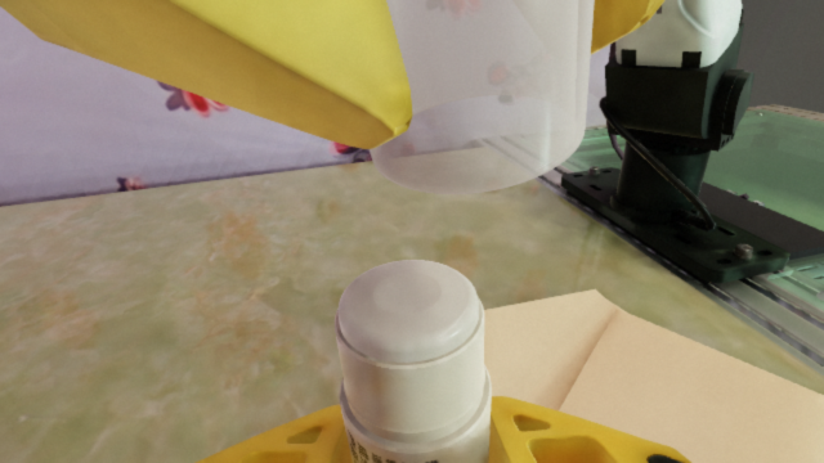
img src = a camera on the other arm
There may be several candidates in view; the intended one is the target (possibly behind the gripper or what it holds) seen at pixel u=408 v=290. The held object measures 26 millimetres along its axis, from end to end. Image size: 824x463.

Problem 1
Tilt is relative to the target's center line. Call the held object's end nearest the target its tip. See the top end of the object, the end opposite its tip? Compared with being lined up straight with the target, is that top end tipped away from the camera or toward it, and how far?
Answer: Toward the camera, 11 degrees.
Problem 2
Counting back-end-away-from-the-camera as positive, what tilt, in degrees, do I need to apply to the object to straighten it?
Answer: 11 degrees
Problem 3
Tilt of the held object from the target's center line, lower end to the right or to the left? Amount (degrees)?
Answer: 8° right
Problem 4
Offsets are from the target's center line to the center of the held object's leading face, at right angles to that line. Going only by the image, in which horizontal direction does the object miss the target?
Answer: Rightward
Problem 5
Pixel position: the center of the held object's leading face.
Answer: (473, 136)
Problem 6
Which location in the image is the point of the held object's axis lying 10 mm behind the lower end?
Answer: (463, 52)
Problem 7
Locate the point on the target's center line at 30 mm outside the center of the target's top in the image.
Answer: (394, 74)
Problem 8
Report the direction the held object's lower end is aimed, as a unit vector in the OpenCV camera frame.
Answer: [0.19, 0.77, 0.61]
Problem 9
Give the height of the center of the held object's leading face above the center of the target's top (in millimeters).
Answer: 22.3
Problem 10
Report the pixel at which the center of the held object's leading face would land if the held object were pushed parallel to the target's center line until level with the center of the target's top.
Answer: (470, 286)
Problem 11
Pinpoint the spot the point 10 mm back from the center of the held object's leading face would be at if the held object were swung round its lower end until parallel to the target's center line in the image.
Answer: (475, 47)
